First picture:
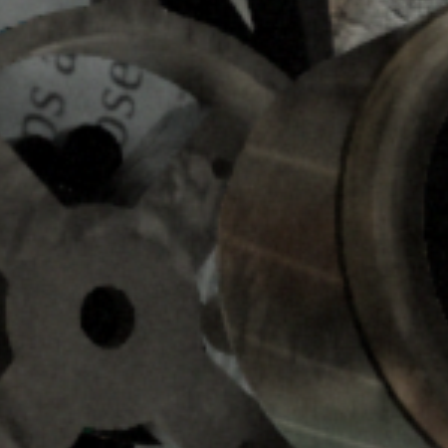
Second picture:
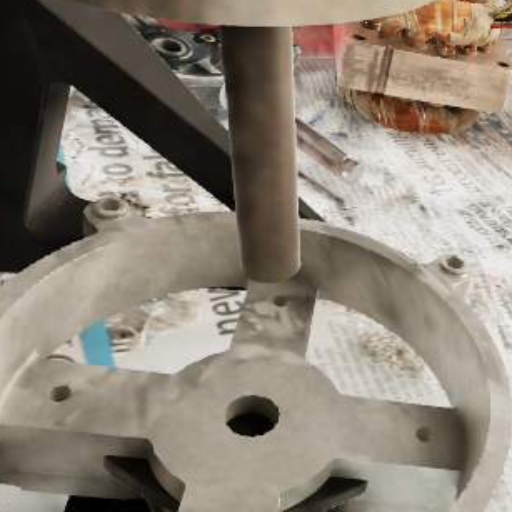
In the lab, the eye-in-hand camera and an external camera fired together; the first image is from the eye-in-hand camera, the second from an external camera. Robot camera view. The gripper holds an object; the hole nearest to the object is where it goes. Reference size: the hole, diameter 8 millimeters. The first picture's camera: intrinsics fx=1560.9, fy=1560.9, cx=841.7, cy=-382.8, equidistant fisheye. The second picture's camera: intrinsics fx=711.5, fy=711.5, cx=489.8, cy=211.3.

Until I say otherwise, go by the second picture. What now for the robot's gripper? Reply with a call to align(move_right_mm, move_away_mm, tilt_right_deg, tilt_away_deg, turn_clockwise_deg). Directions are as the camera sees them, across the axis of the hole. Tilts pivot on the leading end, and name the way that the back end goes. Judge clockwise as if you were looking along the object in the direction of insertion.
align(0.4, 0.0, 9, -1, 0)
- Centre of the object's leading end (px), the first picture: (231, 322)
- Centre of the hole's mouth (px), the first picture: (107, 316)
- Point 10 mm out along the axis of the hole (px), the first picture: (145, 319)
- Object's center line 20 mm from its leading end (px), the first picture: (314, 305)
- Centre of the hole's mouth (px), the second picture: (252, 415)
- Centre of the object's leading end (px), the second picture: (271, 265)
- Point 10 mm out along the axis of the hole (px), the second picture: (258, 371)
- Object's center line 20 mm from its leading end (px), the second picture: (262, 134)
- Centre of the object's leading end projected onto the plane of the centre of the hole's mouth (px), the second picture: (249, 415)
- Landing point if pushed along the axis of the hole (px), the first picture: (105, 315)
